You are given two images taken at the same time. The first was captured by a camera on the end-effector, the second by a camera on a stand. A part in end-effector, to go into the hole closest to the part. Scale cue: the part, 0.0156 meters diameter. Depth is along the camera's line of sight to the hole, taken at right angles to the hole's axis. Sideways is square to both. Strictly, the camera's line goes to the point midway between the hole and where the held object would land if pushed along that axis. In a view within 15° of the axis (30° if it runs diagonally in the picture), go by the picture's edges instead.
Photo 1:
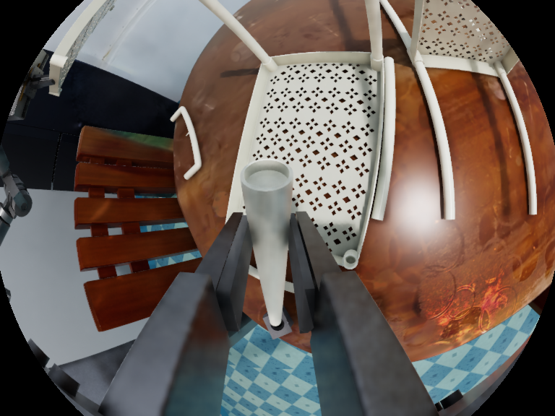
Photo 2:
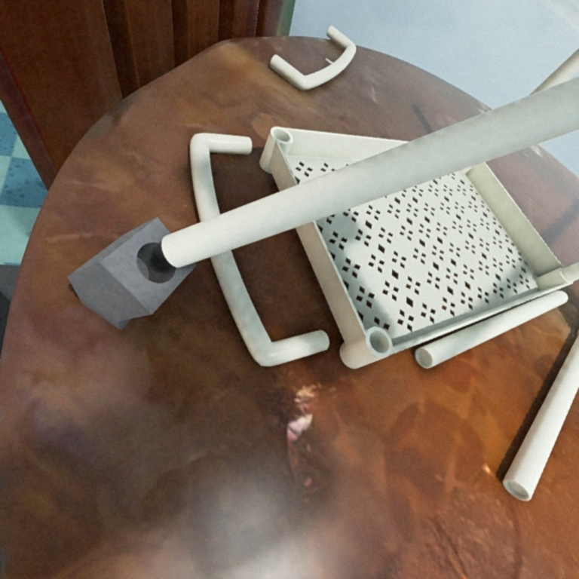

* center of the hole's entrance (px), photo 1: (277, 324)
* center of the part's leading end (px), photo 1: (275, 320)
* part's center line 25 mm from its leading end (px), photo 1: (275, 317)
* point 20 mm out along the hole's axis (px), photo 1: (277, 327)
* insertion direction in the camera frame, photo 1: [-0.01, 0.39, 0.92]
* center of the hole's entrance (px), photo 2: (157, 262)
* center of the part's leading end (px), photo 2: (173, 251)
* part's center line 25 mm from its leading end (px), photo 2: (219, 234)
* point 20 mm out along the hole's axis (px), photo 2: (183, 252)
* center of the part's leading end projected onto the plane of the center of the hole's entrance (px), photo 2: (166, 254)
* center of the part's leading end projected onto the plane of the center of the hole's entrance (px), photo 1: (275, 320)
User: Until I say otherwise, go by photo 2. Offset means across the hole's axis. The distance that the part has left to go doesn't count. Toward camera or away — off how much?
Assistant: 6.6 mm away from the camera.
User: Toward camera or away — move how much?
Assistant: 6.6 mm toward the camera.
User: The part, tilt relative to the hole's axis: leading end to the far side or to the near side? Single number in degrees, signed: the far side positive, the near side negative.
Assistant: -19
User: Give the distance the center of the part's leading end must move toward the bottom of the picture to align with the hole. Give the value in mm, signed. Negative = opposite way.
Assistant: 2.1
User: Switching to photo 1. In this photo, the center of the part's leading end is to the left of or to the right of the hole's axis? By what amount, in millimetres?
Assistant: 2.7 mm left
